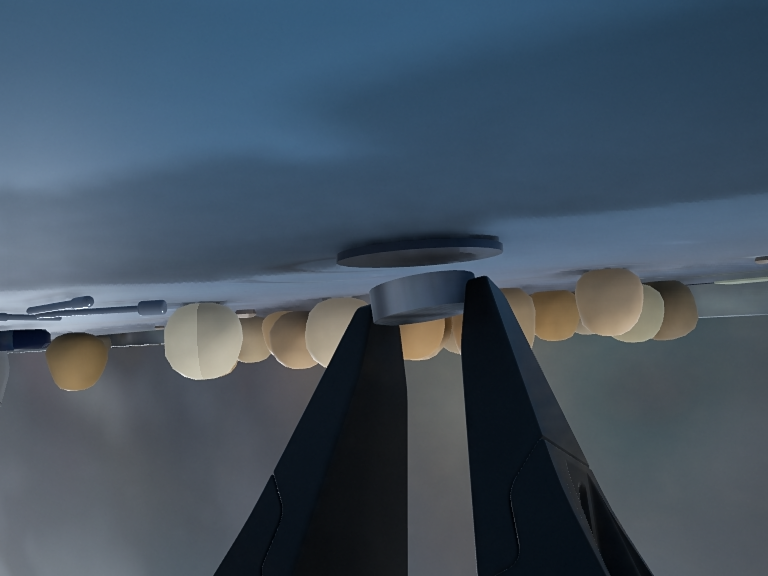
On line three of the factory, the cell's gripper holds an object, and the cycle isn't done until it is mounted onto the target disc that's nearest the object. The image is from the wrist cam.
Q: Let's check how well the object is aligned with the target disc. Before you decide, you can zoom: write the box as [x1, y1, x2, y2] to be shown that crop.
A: [270, 170, 540, 440]
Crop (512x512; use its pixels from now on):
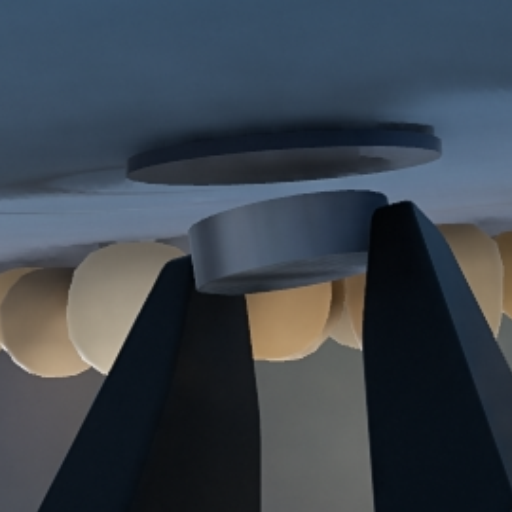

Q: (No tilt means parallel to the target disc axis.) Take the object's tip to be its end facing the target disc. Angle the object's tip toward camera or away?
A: toward

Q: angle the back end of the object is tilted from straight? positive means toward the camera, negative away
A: +7°

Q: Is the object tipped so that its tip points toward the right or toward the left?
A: Its tip points toward the left.

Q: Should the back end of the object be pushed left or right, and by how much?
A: Left, 6°

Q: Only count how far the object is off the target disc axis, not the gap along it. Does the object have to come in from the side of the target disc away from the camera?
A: Yes
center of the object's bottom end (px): (287, 216)
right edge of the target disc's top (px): (441, 157)
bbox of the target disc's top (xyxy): [128, 146, 441, 186]
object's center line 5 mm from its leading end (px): (296, 265)
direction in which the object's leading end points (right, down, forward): [-0.16, -0.97, 0.19]
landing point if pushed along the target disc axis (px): (284, 173)
